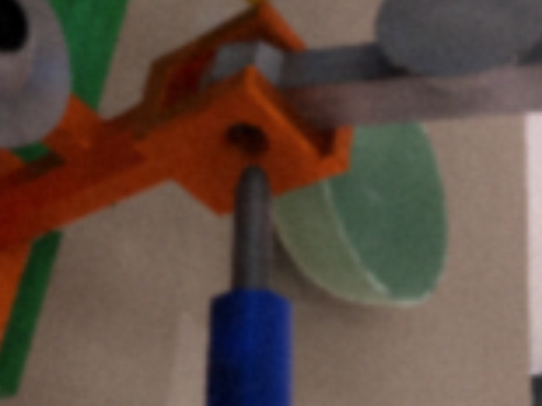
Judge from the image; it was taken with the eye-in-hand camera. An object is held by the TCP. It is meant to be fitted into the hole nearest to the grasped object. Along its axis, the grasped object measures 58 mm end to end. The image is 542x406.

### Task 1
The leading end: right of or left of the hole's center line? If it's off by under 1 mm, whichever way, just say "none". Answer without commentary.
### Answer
right
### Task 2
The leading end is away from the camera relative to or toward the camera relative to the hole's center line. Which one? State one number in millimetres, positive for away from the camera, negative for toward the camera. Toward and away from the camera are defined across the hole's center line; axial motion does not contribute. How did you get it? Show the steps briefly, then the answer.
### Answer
Leading end at [253, 170], hole at [245, 140]
Gap along the axis ≈ 2.3 mm
Pushed straight in, it lands at [255, 159]
Its miss has a component of 15.9 px away from the camera
Scale that way ≈ 3.94 px/mm
Offset = 15.9 / 3.94 = 4.0 mm
Final answer: 4.0
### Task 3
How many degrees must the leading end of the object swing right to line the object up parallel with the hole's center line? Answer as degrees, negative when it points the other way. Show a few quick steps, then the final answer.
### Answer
Leading end at [253, 170]
30 mm back along its center line: [249, 341]
If it were straight, that would be at [222, 337]
The difference has a component of 27.2 px right
At about 6.83 px/mm, that's 27.2 / 6.83 = 4.0 mm
Its tail end leans asin(4.0 / 30) = 8° that way, so its leading end points left
Final answer: 8
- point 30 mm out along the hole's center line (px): [212, 308]
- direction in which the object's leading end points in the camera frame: [0.02, -0.92, 0.38]
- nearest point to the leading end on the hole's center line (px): [243, 152]
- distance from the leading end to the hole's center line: 4.6 mm
